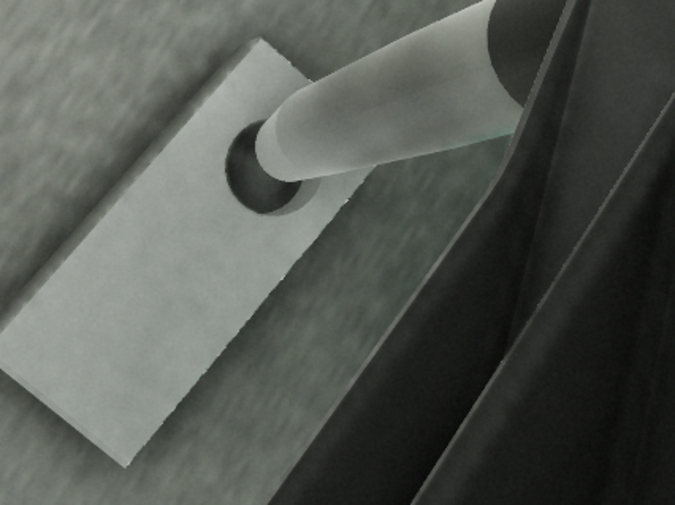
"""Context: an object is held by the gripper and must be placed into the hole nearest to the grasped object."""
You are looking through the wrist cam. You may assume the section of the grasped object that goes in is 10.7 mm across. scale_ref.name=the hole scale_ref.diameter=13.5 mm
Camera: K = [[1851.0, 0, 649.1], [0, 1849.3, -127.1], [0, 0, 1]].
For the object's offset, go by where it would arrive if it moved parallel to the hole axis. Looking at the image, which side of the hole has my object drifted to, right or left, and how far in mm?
Right, 1 mm
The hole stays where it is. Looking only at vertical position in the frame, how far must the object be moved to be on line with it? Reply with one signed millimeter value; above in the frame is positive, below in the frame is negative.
-2 mm
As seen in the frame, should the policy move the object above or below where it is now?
Below
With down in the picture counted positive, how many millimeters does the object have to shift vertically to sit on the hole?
2 mm
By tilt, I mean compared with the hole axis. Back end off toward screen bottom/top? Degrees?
Toward screen top, 6°
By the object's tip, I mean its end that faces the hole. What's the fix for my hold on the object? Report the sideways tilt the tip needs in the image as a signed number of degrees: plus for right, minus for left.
2°
